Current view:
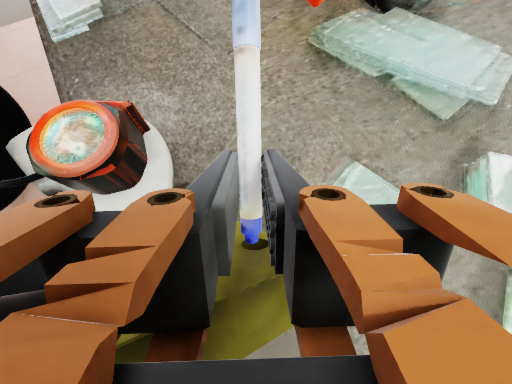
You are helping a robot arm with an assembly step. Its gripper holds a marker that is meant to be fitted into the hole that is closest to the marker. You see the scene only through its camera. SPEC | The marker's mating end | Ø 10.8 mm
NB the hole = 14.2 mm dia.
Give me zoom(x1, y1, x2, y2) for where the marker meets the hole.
zoom(180, 160, 290, 270)
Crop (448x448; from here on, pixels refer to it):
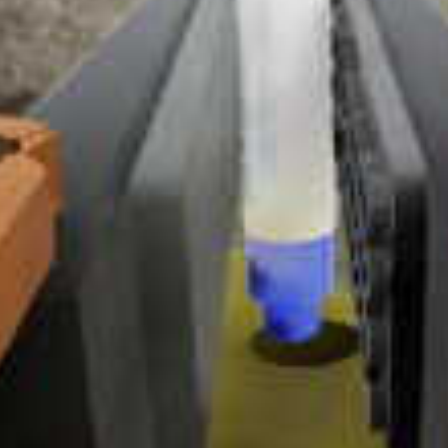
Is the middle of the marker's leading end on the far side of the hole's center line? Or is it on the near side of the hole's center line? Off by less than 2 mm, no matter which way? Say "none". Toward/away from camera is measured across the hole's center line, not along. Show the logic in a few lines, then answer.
Leading end at (292, 329), hole at (305, 341)
Gap along the axis ≈ 1.5 mm
Pushed straight in, it lands at (292, 341)
Its miss has a component of 0.3 px to the far side
Scale that way ≈ 3.43 px/mm
Offset = 0.3 / 3.43 = 0.1 mm
So: none
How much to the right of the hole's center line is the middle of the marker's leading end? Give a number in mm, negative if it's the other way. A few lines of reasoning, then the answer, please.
Leading end at (292, 329), hole at (305, 341)
Gap along the axis ≈ 1.5 mm
Pushed straight in, it lands at (292, 341)
Its miss has a component of 13.1 px left
Scale that way ≈ 8.05 px/mm
Offset = 13.1 / 8.05 = 1.6 mm
So: -1.6
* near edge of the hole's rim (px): (306, 367)
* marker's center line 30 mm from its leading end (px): (286, 91)
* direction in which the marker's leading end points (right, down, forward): [0.02, 0.98, 0.20]
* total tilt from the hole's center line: 0 degrees
